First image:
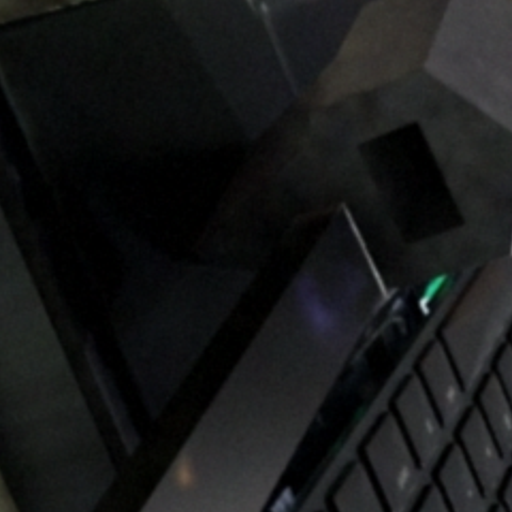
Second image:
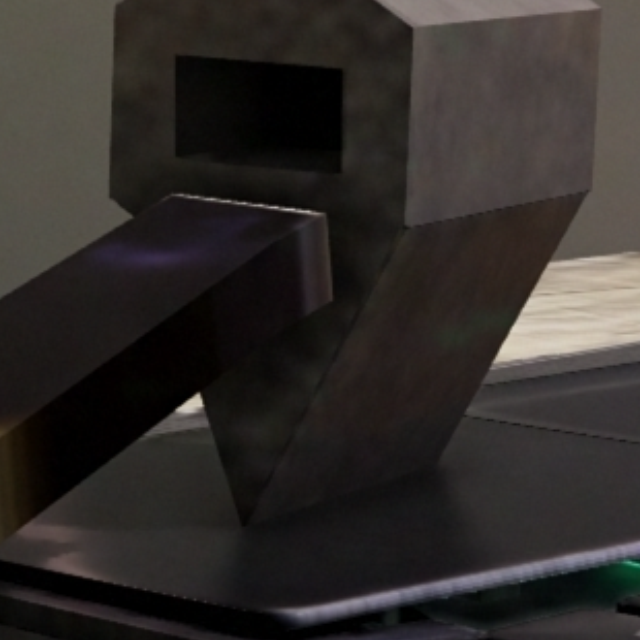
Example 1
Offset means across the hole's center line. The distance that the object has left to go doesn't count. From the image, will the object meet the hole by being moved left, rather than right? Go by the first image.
No
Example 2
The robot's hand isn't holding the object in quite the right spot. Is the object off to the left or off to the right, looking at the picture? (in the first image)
It's off to the left.
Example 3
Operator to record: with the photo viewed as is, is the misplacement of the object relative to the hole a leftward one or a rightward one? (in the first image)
Leftward
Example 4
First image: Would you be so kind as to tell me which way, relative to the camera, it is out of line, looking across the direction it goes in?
Away from the camera
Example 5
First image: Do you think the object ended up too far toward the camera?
No
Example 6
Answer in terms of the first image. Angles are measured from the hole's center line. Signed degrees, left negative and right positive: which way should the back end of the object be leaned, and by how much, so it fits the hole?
+6.8°
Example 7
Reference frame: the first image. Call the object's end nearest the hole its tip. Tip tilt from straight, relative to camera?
9.0° toward the camera.
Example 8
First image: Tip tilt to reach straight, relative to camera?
9.0° away from the camera.
